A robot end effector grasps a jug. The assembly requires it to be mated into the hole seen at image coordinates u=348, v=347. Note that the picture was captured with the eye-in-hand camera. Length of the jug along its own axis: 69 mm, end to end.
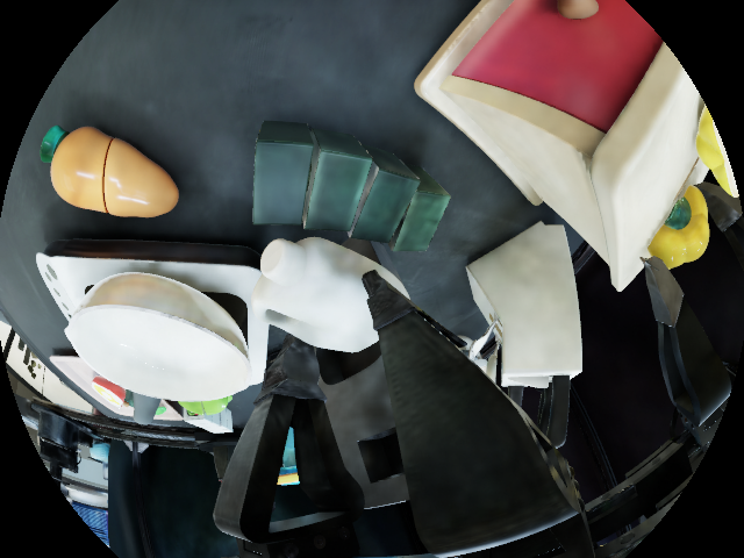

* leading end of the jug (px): (371, 314)
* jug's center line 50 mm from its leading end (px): (300, 286)
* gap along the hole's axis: 0.34 cm
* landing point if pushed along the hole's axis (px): (375, 316)

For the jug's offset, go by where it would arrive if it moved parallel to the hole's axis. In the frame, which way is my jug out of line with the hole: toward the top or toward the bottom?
top

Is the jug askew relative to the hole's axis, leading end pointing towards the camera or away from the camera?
away

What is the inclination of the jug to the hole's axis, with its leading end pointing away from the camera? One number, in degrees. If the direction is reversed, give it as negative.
9

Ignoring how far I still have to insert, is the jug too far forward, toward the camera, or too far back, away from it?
It's too far forward.

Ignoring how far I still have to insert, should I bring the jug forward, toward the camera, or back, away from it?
I should bring it back.

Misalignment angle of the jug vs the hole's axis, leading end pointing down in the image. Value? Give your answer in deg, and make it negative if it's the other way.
-6

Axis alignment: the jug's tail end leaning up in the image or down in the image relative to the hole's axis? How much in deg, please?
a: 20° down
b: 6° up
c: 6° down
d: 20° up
c
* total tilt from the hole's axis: 10°
